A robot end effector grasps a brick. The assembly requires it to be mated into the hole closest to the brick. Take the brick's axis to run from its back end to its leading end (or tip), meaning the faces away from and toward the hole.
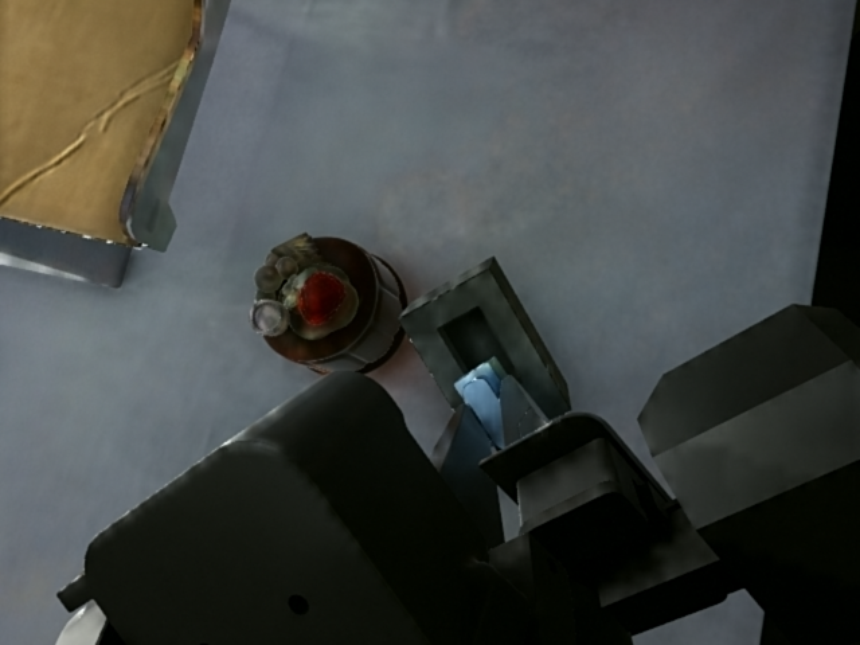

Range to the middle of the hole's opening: 21.5 cm
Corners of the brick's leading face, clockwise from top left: (461, 377), (495, 355), (543, 428), (507, 448)
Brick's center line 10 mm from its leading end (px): (494, 410)
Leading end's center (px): (501, 402)
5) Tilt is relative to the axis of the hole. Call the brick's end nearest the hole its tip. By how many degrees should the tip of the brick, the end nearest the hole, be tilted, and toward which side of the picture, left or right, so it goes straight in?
12° to the left
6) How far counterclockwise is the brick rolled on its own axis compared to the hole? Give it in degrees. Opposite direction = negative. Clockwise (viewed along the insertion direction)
6
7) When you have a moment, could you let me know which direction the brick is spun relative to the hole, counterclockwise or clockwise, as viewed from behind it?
Counterclockwise
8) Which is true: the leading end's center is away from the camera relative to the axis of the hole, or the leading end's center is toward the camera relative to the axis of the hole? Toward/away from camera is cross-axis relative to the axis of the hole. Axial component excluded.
Away
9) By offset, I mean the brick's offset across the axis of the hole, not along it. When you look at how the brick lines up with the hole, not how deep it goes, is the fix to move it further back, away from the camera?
No
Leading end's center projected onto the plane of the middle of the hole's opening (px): (501, 398)
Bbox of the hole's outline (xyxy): [436, 305, 523, 403]
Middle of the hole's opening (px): (479, 355)
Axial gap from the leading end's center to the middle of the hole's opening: 4 mm
